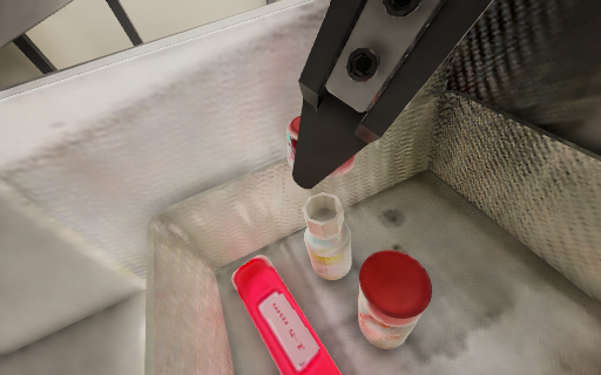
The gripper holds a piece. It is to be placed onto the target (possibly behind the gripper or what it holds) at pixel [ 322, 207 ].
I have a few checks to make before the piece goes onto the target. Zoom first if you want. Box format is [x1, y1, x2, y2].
[240, 100, 400, 260]
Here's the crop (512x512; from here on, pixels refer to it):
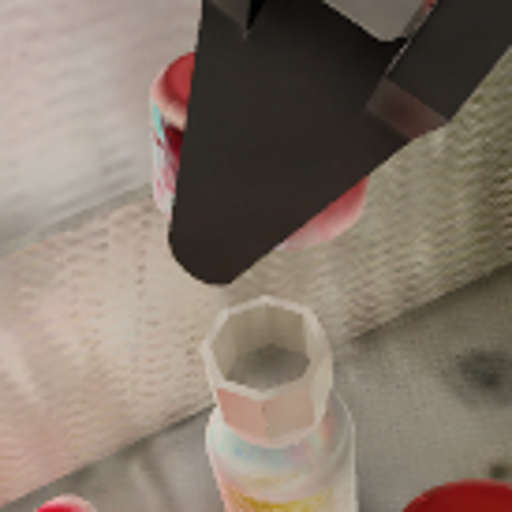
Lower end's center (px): [257, 194]
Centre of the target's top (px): [264, 345]
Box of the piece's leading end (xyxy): [152, 145, 364, 254]
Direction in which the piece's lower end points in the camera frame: [-0.02, 0.80, 0.60]
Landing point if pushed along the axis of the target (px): [279, 347]

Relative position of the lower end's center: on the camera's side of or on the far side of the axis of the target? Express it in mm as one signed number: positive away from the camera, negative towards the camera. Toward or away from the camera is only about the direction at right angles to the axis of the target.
-1

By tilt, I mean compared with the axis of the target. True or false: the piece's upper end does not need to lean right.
true

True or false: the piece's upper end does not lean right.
false

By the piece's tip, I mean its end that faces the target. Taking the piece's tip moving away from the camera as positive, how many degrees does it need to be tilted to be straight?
11.1°
